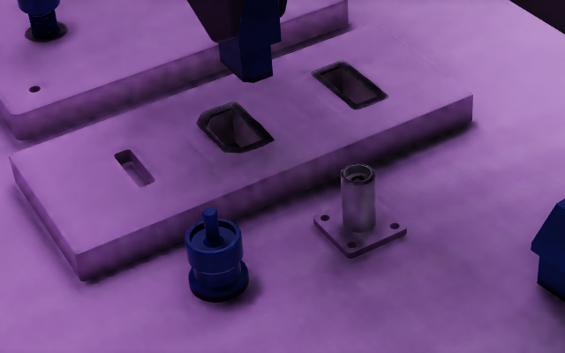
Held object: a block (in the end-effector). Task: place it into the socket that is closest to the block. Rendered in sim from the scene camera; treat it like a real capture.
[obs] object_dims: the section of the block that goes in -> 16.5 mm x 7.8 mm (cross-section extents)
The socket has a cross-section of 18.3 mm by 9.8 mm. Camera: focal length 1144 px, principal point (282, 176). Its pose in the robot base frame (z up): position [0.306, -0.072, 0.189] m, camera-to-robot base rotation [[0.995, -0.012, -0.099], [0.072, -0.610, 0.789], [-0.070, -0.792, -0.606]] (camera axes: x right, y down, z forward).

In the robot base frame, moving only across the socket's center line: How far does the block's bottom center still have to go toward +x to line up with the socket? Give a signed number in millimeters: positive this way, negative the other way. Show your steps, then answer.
Move to the right ≈ -5.3 mm, along [0.99, 0.16, 0.00]
Move further from the camera ≈ -5.3 mm, along [-0.16, 0.99, 0.00]
x: -5.3 × 0.99 + -5.3 × -0.16 = -4.4 mm
=> -4.4
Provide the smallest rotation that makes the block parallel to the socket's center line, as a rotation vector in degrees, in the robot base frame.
[0, 0, 0]
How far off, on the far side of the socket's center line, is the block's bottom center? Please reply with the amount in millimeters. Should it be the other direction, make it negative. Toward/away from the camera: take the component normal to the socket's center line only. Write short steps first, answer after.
Bottom at (244, 66), socket at (231, 129)
Gap along the axis ≈ 15.6 mm
Pushed straight in, it lands at (249, 115)
Its miss has a component of 11.2 px further from the camera
Scale that way ≈ 2.1 px/mm
Offset = 11.2 / 2.1 = 5.3 mm
=> +5.3
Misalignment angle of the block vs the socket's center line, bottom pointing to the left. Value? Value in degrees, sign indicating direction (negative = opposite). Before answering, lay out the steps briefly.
Bottom at (244, 66)
10 mm back along its center line: (241, 33)
If it were straight, that would be at (241, 33)
The difference has a component of 0.3 px to the right
At about 3.88 px/mm, that's 0.3 / 3.88 = 0.1 mm
Its back end leans asin(0.1 / 10) = 1° that way, so its bottom points to the left
=> +1
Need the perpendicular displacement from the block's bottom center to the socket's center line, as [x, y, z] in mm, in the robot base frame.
[-4.4, -6.1, 0.0]
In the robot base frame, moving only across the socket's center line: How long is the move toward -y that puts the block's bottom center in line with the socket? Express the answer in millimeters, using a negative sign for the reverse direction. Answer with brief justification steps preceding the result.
Move to the right ≈ -5.3 mm, along [0.99, 0.16, 0.00]
Move further from the camera ≈ -5.3 mm, along [-0.16, 0.99, 0.00]
y: -5.3 × 0.16 + -5.3 × 0.99 = -6.1 mm
=> +6.1
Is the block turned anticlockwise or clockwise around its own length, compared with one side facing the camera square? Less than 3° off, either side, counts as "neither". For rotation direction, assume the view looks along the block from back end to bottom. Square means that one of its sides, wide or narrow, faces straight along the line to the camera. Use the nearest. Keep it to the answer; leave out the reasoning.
Anticlockwise
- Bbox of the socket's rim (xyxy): [205, 108, 261, 146]
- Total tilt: 0°
